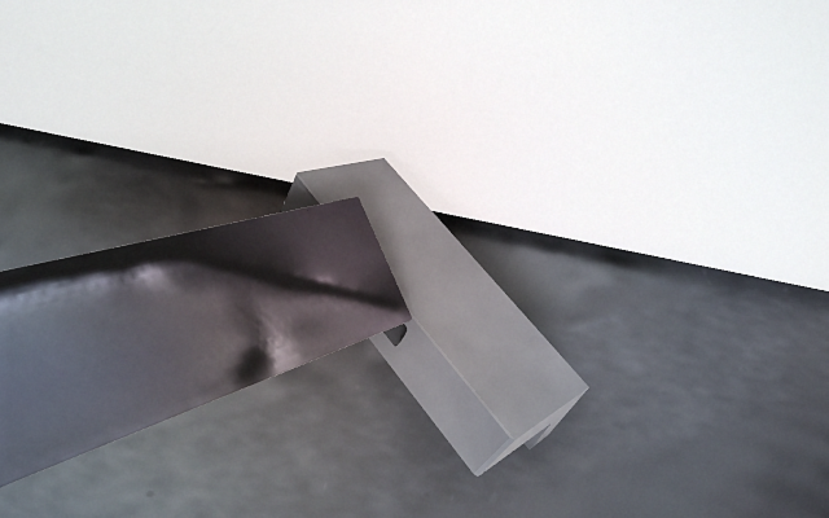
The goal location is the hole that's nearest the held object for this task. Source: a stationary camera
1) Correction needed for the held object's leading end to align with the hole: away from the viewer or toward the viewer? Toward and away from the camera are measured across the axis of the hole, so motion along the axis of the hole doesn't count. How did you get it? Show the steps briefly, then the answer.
Leading end at (383, 258), hole at (357, 283)
Gap along the axis ≈ 1.7 mm
Pushed straight in, it lands at (389, 256)
Its miss has a component of 38.6 px toward the viewer
Scale that way ≈ 3.16 px/mm
Offset = 38.6 / 3.16 = 12.2 mm
Answer: Away
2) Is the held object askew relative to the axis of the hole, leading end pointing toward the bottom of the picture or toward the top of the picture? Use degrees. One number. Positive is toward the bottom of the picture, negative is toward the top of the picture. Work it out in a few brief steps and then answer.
Leading end at (383, 258)
50 mm back along its center line: (142, 331)
If it were straight, that would be at (145, 332)
The difference has a component of 1.8 px toward the top of the picture
At about 6.72 px/mm, that's 1.8 / 6.72 = 0.3 mm
Its tail end leans asin(0.3 / 50) = 0° that way
Answer: 0
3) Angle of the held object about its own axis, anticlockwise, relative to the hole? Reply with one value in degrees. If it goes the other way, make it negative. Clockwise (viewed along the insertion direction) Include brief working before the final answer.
Across its leading end, its midline runs from (357, 199) to (410, 317)
Matched to the hole, that would run from (347, 212) to (423, 306)
So it's rolled about 21° clockwise
Answer: -21
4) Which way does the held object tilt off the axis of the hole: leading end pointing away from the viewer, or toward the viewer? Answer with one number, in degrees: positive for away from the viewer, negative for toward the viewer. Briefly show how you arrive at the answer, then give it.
Leading end at (383, 258)
50 mm back along its center line: (142, 331)
If it were straight, that would be at (145, 332)
The difference has a component of 2.0 px away from the viewer
At about 2.76 px/mm, that's 2.0 / 2.76 = 0.7 mm
Its tail end leans asin(0.7 / 50) = 1° that way, so its leading end points toward the viewer
Answer: -1
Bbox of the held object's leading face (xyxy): [355, 197, 413, 319]
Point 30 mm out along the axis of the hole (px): (237, 323)
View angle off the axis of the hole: 51°
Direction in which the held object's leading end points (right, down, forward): [0.69, -0.22, 0.69]
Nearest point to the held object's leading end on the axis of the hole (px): (352, 285)
